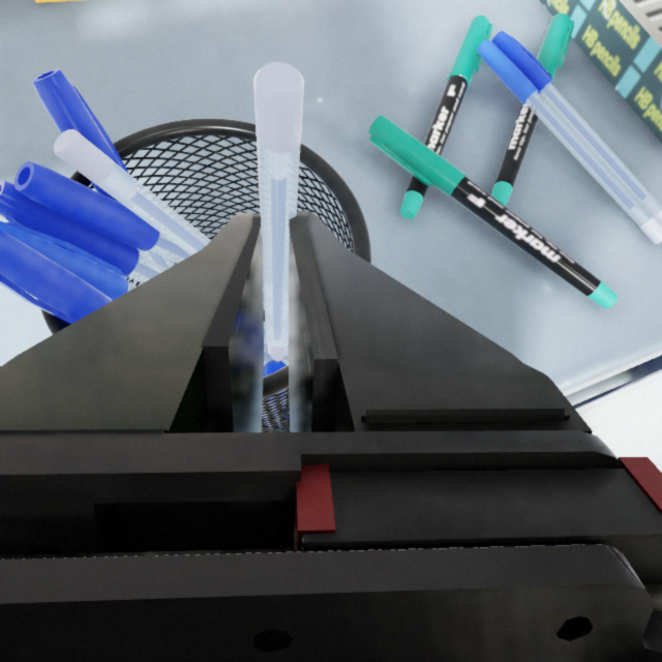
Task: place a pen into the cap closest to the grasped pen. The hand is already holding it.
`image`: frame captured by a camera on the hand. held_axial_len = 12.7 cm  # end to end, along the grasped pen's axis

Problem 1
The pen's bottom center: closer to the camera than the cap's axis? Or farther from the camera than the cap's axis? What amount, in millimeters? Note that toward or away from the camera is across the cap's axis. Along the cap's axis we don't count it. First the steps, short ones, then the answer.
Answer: Bottom at (277, 362), cap at (275, 372)
Gap along the axis ≈ 1.9 mm
Pushed straight in, it lands at (277, 364)
Its miss has a component of 7.6 px farther from the camera
Scale that way ≈ 2.67 px/mm
Offset = 7.6 / 2.67 = 2.8 mm
Answer: 2.8 mm farther
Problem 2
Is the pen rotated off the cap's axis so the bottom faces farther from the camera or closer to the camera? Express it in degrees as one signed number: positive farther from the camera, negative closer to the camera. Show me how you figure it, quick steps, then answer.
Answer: If it were straight, the pen would be seen about 19° from end-on
It's seen about 19° from end-on
Its back end leans 19 - 19 = 0°
Answer: 0
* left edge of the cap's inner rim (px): (264, 372)
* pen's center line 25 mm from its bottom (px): (277, 336)
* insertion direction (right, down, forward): [-0.08, 0.38, 0.92]
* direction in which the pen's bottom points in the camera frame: [-0.09, 0.38, 0.92]
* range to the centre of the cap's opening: 20.2 cm
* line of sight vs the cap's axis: 18°
